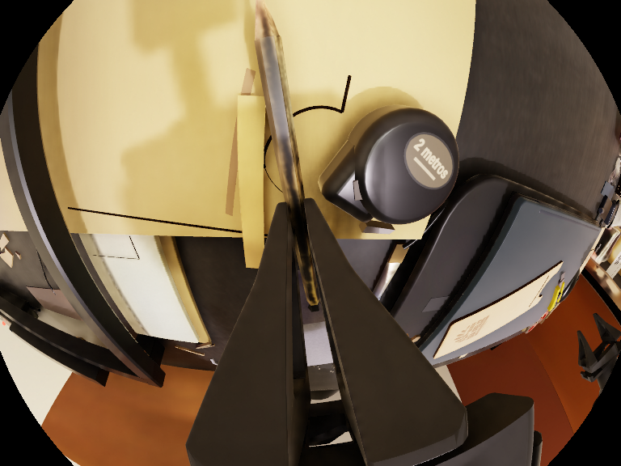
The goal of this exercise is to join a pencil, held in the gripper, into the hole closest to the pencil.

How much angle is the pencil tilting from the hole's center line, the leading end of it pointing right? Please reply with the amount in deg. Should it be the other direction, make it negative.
0

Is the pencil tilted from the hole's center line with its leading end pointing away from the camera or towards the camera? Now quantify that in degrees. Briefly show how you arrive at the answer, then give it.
If it were straight, the pencil would be seen about 38° from end-on
It's seen about 31° from end-on
Its tail end leans 38 - 31 = 7° towards the camera, so its leading end points away from the camera
Answer: 7 degrees away

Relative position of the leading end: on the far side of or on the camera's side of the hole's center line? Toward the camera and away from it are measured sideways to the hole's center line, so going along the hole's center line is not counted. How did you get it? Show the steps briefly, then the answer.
Leading end at [313, 300], hole at [314, 306]
Gap along the axis ≈ 3.6 mm
Pushed straight in, it lands at [314, 304]
Its miss has a component of 2.2 px away from the camera
Scale that way ≈ 1.38 px/mm
Offset = 2.2 / 1.38 = 1.6 mm
Answer: far side
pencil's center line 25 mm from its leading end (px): [308, 273]
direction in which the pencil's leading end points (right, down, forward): [0.11, 0.74, 0.67]
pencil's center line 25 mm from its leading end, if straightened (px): [307, 269]
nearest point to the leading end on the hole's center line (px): [313, 302]
